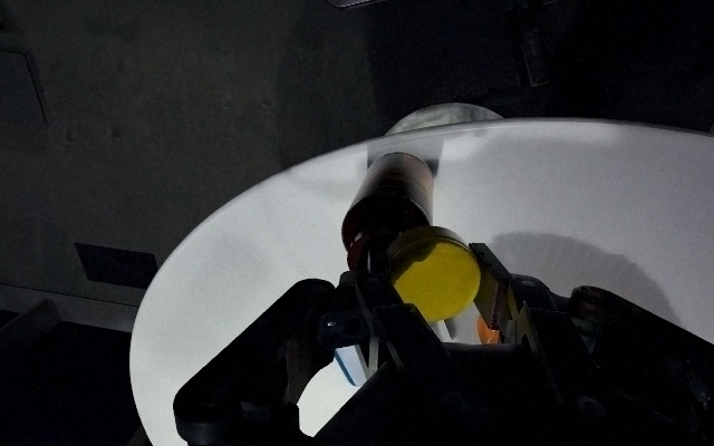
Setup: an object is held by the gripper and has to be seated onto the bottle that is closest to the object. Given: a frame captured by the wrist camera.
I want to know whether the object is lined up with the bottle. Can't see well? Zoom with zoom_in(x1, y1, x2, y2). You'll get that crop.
zoom_in(260, 110, 570, 420)
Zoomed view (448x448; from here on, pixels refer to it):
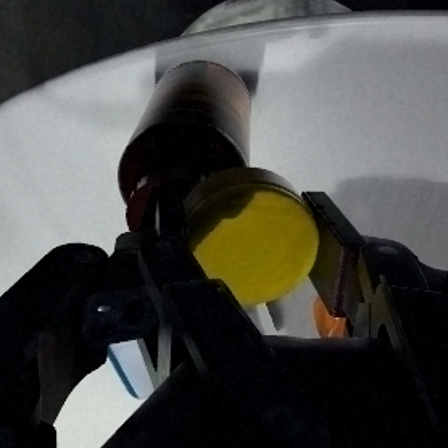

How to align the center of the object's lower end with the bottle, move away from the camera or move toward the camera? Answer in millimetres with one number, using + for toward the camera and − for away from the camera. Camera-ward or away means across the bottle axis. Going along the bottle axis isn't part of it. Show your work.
Leading end at (241, 224), bottle at (173, 220)
Gap along the axis ≈ 7.5 mm
Pushed straight on, it lands at (241, 211)
Its miss has a component of 19.2 px toward the camera
Scale that way ≈ 2.54 px/mm
Offset = 19.2 / 2.54 = 7.6 mm
Answer: -7.6

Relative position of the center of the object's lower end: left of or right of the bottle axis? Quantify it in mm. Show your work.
Leading end at (241, 224), bottle at (173, 220)
Gap along the axis ≈ 7.5 mm
Pushed straight on, it lands at (241, 211)
Its miss has a component of 66.3 px right
Scale that way ≈ 3.08 px/mm
Offset = 66.3 / 3.08 = 21.5 mm
Answer: Right, 21.5 mm

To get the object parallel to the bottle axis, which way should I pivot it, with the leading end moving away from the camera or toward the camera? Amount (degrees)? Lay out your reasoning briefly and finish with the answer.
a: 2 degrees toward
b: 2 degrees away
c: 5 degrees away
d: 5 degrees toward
Leading end at (241, 224)
10 mm back along its center line: (246, 242)
If it were straight, that would be at (240, 244)
The difference has a component of 2.1 px toward the camera
At about 2.78 px/mm, that's 2.1 / 2.78 = 0.8 mm
Its rear end leans asin(0.8 / 10) = 5° that way, so its leading end points away from the camera
Answer: d

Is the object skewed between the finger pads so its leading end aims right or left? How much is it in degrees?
0 degrees

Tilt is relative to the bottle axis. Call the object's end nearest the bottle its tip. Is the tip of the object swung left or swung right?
It's swung left.
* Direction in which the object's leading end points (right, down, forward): [0.00, -0.41, 0.91]
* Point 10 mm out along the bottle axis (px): (169, 238)
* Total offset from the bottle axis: 22.8 mm
